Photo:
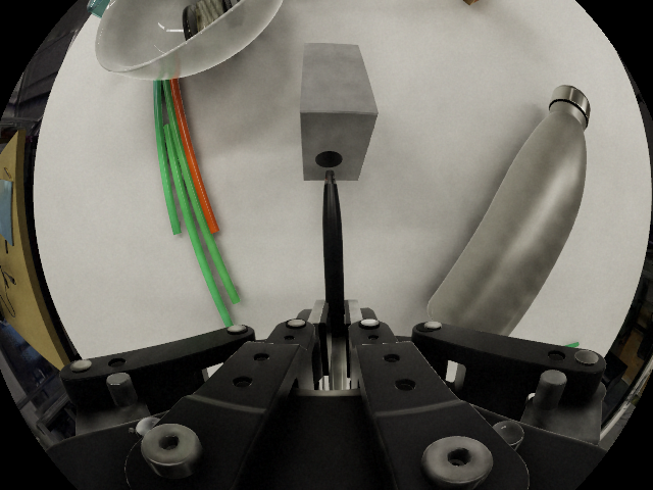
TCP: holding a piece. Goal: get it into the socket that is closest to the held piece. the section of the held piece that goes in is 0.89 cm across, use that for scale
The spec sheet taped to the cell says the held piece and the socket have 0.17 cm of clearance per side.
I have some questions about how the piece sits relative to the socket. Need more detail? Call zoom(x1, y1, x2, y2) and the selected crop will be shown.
zoom(280, 130, 410, 260)
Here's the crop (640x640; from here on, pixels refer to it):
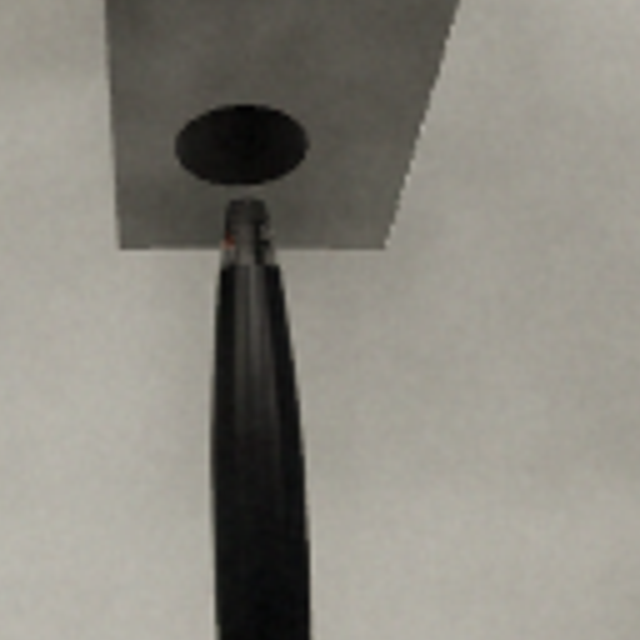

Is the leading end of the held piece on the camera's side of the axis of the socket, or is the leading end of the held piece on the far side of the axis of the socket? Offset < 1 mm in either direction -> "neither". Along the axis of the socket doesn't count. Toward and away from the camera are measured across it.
far side

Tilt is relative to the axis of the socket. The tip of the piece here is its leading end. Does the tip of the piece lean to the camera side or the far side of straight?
It leans to the camera side, by 21°.
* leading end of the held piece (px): [246, 199]
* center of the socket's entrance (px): [241, 147]
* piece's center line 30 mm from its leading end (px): [259, 520]
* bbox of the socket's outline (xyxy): [174, 105, 308, 186]
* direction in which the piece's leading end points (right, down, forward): [-0.04, -1.00, -0.06]
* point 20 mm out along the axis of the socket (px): [251, 335]
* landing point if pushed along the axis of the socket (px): [245, 172]
